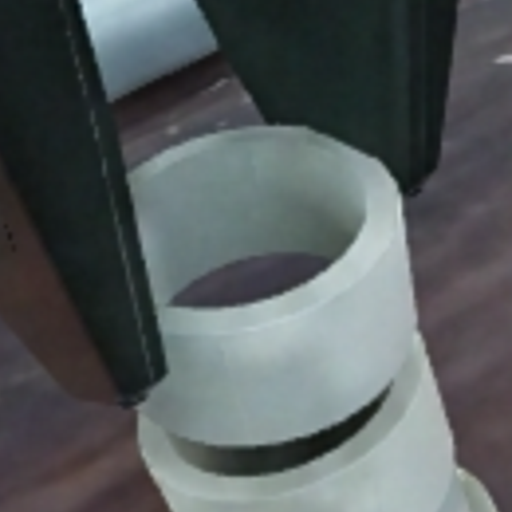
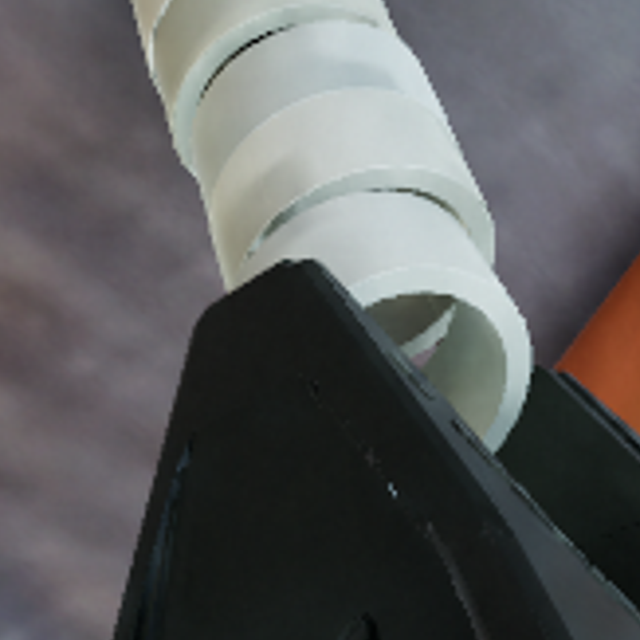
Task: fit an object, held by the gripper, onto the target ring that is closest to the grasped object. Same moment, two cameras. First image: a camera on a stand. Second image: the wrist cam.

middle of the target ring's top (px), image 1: [276, 385]
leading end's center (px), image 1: [264, 333]
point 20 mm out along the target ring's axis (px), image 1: [175, 146]
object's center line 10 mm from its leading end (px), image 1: [236, 221]
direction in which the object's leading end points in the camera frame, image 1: [0.19, 0.75, 0.63]
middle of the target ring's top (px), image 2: [367, 276]
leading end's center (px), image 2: [351, 313]
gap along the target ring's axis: 3 mm
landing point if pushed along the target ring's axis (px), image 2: [341, 285]
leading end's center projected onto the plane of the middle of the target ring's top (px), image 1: [278, 365]

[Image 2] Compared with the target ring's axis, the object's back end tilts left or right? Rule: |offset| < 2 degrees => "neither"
right

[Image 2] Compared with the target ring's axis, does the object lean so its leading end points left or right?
left

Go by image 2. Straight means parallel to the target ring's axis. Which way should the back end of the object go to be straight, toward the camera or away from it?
Away from the camera, by 7°.
